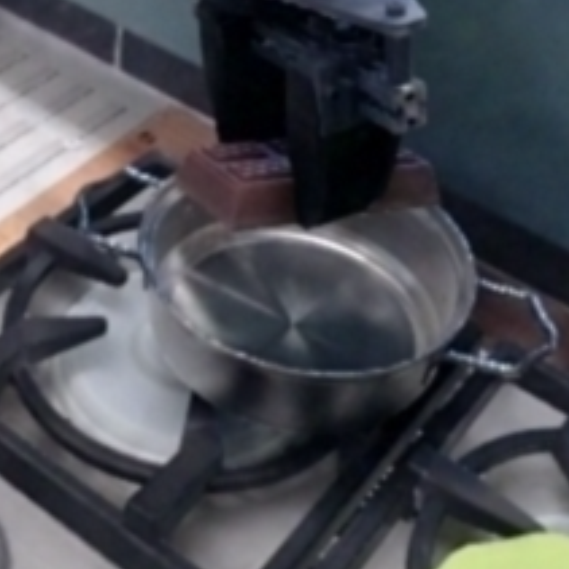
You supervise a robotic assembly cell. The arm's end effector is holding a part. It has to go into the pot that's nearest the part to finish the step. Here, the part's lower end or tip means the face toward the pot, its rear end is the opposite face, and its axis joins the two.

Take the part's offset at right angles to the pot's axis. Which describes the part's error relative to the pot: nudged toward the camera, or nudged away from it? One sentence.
It's nudged toward the camera.

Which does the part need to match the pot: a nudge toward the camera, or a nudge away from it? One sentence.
It needs a nudge away from the camera.

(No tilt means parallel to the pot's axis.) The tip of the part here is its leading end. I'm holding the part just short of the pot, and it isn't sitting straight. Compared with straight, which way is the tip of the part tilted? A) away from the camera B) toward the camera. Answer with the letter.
B

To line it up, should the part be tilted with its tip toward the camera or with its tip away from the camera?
Tilt it 16.3° with its tip away from the camera.

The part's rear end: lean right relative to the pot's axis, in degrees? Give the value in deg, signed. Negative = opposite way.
-2.7

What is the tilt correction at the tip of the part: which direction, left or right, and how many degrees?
Left, 2.7°

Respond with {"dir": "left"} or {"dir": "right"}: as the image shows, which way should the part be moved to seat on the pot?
{"dir": "right"}

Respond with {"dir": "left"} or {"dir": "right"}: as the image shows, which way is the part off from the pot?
{"dir": "left"}
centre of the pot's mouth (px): (306, 247)
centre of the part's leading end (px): (307, 194)
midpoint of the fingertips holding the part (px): (303, 188)
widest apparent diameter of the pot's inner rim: 334 px
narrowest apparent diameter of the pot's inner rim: 219 px
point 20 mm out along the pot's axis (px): (316, 193)
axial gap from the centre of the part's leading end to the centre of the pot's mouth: 26.9 mm
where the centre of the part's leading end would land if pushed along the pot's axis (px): (293, 268)
